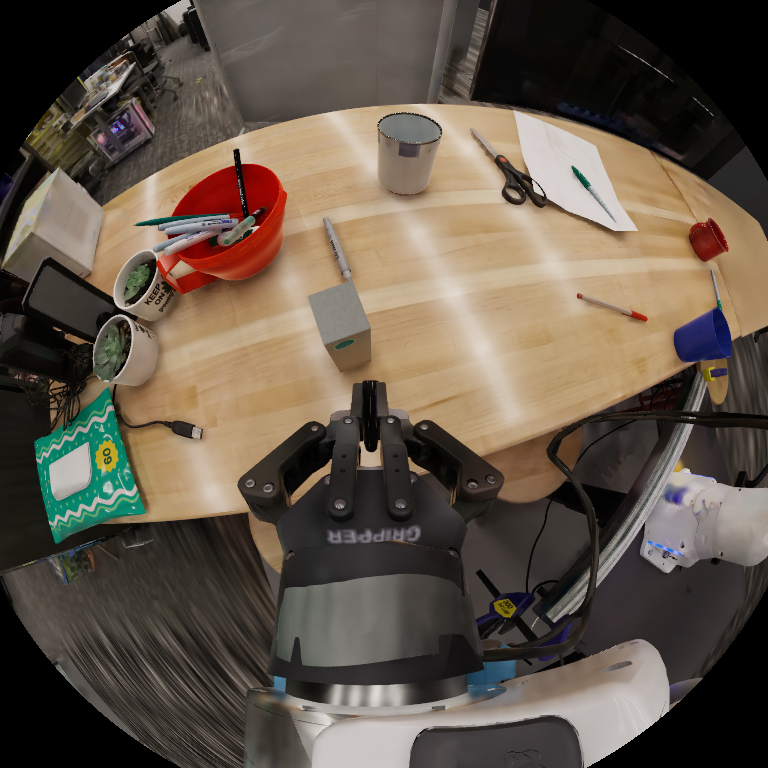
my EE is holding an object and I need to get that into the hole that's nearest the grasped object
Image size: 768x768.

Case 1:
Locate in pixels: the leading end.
(370, 381)
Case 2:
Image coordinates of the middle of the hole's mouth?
(344, 344)
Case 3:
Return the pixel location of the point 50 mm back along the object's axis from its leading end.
(371, 451)
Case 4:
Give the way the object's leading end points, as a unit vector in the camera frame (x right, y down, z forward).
[-0.02, -0.99, 0.10]
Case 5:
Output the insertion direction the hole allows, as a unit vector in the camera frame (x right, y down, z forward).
[-0.35, -0.93, 0.12]
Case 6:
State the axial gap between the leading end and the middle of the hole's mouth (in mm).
32 mm
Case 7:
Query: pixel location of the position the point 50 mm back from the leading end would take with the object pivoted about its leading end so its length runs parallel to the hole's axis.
(395, 447)
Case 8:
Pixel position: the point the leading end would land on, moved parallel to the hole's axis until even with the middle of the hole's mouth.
(355, 340)
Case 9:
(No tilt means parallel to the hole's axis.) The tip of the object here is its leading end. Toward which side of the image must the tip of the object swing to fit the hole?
Left
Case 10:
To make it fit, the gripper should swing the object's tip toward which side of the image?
Left
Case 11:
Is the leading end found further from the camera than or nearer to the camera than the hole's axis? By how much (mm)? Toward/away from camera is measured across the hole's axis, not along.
Hard to tell from this view: somewhere between 2 mm nearer and 10 mm further. A closer look or another angle would help.
